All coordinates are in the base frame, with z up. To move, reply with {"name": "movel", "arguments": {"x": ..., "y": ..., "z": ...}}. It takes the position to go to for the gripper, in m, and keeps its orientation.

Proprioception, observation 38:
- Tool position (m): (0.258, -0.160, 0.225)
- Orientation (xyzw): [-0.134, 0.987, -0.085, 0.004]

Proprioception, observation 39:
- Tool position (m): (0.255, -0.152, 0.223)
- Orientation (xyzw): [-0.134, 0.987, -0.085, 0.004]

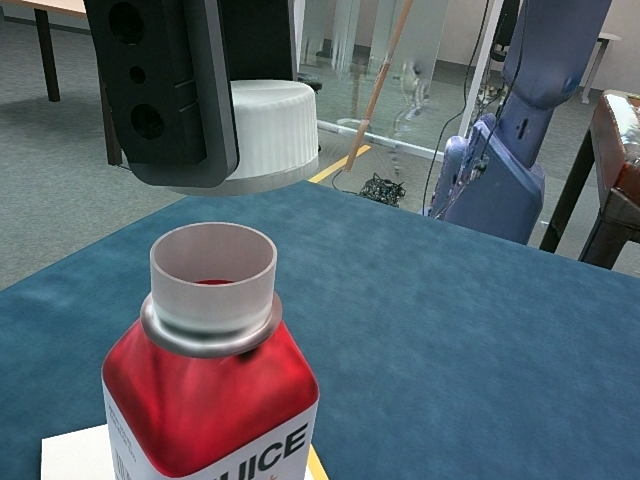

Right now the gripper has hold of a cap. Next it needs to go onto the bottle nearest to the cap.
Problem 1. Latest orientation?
[-0.134, 0.987, -0.085, 0.004]
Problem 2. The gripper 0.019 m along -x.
{"name": "movel", "arguments": {"x": 0.236, "y": -0.152, "z": 0.223}}
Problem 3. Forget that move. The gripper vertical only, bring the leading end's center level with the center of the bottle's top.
{"name": "movel", "arguments": {"x": 0.255, "y": -0.152, "z": 0.199}}
